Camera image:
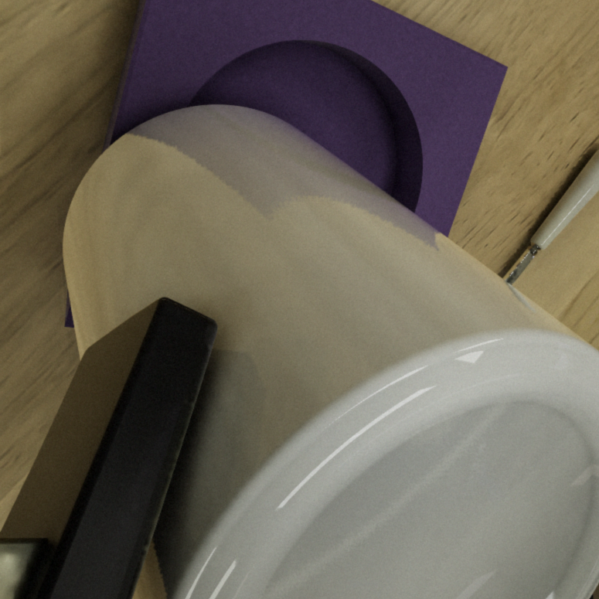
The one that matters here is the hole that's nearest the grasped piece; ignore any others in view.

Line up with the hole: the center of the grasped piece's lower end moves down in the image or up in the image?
Up
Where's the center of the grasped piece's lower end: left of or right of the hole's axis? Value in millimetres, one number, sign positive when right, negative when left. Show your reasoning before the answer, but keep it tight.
Leading end at (221, 244), hole at (308, 180)
Gap along the axis ≈ 2.6 mm
Pushed straight in, it lands at (219, 242)
Its miss has a component of 92.9 px left
Scale that way ≈ 3.14 px/mm
Offset = 92.9 / 3.14 = 29.6 mm
Answer: -29.6
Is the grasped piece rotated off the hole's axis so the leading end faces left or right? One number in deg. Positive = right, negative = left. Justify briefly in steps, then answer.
Leading end at (221, 244)
50 mm back along its center line: (269, 315)
If it were straight, that would be at (264, 309)
The difference has a component of 4.5 px right
At about 4.32 px/mm, that's 4.5 / 4.32 = 1.0 mm
Its back end leans asin(1.0 / 50) = 1° that way, so its leading end points left
Answer: -1
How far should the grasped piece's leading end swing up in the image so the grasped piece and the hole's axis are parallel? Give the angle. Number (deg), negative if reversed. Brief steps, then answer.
Leading end at (221, 244)
50 mm back along its center line: (269, 315)
If it were straight, that would be at (264, 309)
The difference has a component of 6.9 px down in the image
At about 3.87 px/mm, that's 6.9 / 3.87 = 1.8 mm
Its back end leans asin(1.8 / 50) = 2° that way, so its leading end points up in the image
Answer: -2
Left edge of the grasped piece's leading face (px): (63, 269)
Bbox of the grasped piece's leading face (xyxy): [63, 103, 346, 367]
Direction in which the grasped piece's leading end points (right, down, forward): [-0.47, -0.32, 0.82]
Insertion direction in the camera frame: [-0.46, -0.29, 0.84]
